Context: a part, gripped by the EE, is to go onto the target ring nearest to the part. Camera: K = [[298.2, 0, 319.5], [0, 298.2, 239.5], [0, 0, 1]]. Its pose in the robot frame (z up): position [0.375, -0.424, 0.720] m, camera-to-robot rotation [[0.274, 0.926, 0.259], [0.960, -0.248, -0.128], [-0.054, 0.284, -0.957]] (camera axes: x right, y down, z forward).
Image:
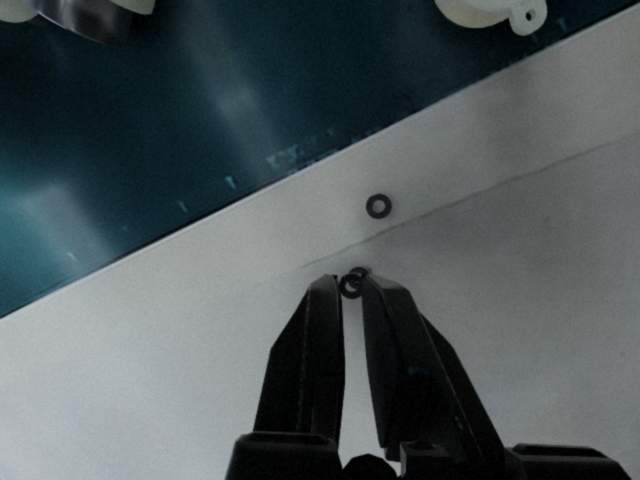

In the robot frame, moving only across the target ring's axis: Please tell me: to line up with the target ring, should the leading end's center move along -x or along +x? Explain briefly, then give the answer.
Move right ≈ 3.0 mm, along [0.11, 0.99, 0.00]
Move to the far side ≈ 3.5 mm, along [0.99, -0.11, 0.00]
x: 3.0 × 0.11 + 3.5 × 0.99 = 3.8 mm
So: +x
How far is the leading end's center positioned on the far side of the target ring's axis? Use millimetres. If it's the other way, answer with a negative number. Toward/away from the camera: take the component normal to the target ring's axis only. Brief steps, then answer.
Leading end at (351, 284), target ring at (359, 279)
Gap along the axis ≈ 11.7 mm
Pushed straight on, it lands at (350, 272)
Its miss has a component of 7.9 px to the near side
Scale that way ≈ 2.29 px/mm
Offset = 7.9 / 2.29 = 3.4 mm
So: -3.4
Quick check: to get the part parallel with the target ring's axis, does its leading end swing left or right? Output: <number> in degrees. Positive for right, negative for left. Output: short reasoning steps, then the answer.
Leading end at (351, 284)
10 mm back along its center line: (354, 294)
If it were straight, that would be at (353, 297)
The difference has a component of 1.5 px right
At about 3.02 px/mm, that's 1.5 / 3.02 = 0.5 mm
Its rear end leans asin(0.5 / 10) = 3° that way, so its leading end points left
So: 3
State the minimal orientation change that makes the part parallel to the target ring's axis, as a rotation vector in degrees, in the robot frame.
[4, 7, 0]
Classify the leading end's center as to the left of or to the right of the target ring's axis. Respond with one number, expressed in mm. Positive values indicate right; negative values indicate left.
-3.0
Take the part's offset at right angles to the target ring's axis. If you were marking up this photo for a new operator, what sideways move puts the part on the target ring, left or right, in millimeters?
Right, 3.0 mm
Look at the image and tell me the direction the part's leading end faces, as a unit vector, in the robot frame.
[0.12, -0.06, -0.99]
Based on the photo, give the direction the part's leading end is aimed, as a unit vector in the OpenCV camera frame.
[0.03, -0.15, 0.99]
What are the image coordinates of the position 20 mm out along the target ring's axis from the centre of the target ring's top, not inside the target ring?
(363, 303)
